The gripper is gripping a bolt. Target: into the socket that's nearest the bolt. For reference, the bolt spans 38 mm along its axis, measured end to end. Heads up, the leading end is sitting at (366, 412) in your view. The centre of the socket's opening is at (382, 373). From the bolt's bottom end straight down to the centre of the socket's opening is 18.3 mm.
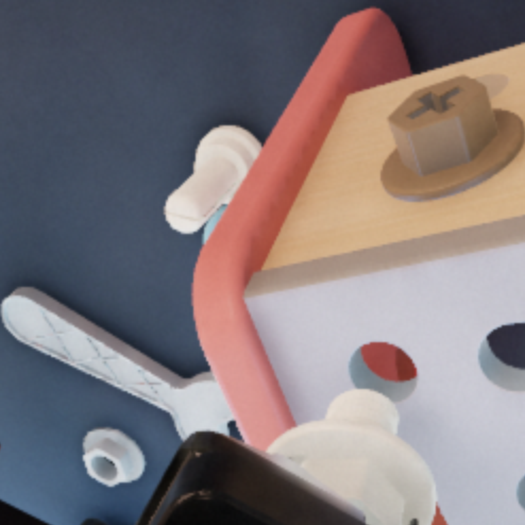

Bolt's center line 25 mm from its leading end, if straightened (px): (328, 489)
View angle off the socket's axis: 36°
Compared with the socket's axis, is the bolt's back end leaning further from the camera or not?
No
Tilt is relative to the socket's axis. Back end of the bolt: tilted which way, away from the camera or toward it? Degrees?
Toward the camera, 3°
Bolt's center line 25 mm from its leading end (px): (348, 492)
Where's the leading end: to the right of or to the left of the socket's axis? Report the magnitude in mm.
Right, 0.4 mm
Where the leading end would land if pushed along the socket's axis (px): (389, 364)
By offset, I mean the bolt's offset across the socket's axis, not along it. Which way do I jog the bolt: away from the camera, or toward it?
away
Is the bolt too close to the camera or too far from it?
Too close
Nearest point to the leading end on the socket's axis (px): (359, 421)
